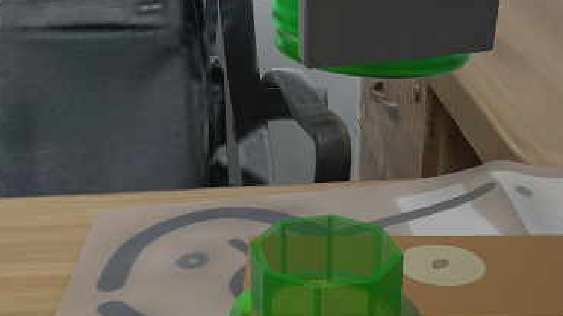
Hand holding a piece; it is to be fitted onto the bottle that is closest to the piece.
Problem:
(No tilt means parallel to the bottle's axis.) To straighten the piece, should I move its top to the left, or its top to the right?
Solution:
Top to the left

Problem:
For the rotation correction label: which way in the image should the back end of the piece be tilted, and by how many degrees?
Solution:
Left, 5.6°

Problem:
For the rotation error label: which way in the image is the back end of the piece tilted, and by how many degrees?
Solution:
Right, 5.6°

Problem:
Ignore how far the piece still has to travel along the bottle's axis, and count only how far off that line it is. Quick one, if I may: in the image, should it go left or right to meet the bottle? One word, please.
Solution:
left

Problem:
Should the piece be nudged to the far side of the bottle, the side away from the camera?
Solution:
No
